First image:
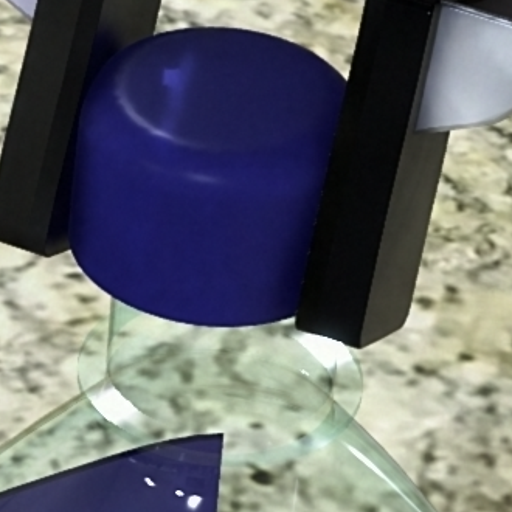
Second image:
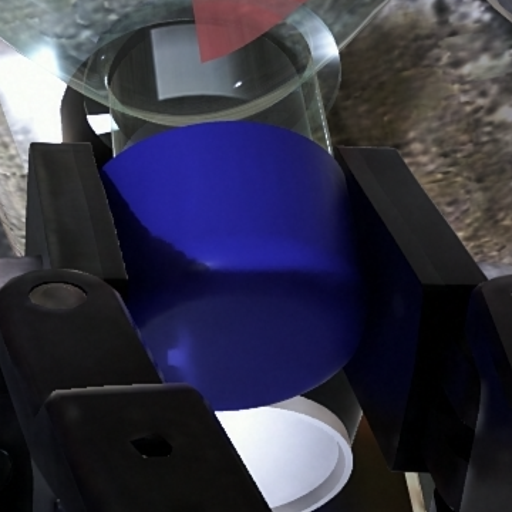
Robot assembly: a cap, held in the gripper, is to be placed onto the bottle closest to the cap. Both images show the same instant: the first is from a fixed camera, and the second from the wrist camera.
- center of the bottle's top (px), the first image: (229, 269)
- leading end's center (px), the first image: (212, 243)
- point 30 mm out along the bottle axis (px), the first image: (251, 37)
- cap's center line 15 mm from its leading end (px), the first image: (222, 129)
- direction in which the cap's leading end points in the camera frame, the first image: [-0.08, 0.82, 0.57]
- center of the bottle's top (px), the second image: (223, 171)
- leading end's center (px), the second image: (211, 210)
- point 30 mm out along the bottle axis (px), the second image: (255, 384)
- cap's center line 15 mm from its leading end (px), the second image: (226, 314)
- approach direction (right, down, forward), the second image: [0.02, -0.76, 0.65]
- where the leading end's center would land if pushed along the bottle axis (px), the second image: (207, 182)
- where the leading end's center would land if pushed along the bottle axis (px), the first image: (209, 275)
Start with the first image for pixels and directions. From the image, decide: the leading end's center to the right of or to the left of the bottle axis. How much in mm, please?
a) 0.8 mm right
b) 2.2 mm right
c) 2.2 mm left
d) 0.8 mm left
c
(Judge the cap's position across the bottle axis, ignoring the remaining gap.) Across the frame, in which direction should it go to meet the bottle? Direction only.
right
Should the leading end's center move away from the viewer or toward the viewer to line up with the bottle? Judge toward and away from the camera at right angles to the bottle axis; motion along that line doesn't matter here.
away
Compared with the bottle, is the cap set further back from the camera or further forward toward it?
Further forward
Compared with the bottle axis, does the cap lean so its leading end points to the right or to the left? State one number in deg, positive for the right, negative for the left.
0
